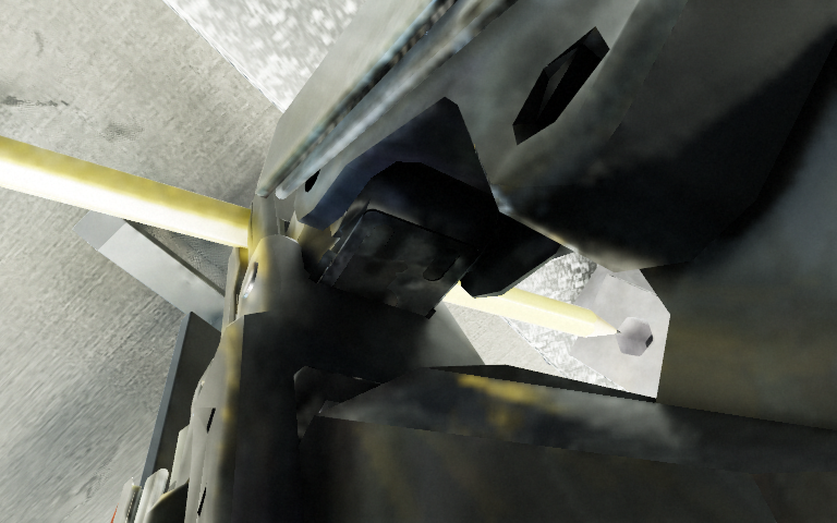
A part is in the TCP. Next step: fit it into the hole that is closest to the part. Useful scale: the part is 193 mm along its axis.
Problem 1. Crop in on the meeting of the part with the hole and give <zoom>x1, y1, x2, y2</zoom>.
<zoom>540, 240, 690, 390</zoom>
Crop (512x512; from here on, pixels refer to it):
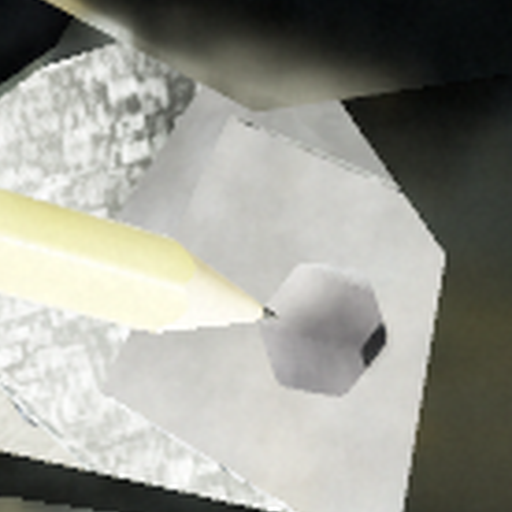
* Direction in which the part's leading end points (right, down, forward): [0.82, 0.24, 0.52]
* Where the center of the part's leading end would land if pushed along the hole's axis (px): (288, 321)
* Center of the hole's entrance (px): (321, 328)

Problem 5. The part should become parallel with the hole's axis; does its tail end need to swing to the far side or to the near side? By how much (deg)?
7° to the near side

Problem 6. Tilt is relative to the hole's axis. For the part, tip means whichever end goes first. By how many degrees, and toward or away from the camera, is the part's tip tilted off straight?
7 degrees, toward the camera.

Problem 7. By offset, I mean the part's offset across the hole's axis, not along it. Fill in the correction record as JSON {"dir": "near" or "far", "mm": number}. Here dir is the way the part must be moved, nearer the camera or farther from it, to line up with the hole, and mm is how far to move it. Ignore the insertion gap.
{"dir": "near", "mm": 3.1}

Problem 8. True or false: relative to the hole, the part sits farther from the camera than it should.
True
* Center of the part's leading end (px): (278, 317)
